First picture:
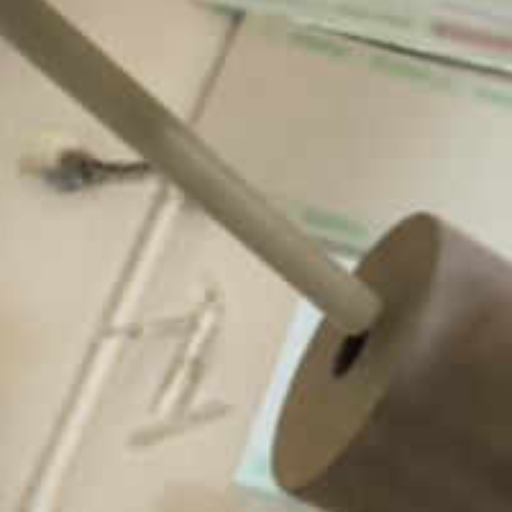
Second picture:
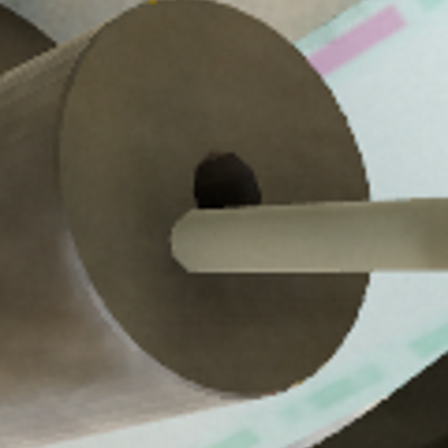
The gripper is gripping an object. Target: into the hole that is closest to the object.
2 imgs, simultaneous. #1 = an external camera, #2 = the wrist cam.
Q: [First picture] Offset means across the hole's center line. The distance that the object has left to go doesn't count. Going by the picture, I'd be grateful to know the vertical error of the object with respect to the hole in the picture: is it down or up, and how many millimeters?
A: Up, 3.8 mm
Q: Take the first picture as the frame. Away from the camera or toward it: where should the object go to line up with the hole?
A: Away from it
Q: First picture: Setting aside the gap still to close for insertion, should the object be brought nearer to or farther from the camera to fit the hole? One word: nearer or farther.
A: farther
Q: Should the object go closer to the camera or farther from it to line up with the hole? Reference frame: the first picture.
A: Farther
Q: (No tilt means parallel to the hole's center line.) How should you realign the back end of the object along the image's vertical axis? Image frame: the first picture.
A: Tilt it down
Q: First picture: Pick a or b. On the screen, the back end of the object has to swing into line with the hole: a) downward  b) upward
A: a
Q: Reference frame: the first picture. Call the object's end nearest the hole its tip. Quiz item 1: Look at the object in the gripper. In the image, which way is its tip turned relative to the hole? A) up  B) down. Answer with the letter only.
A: B
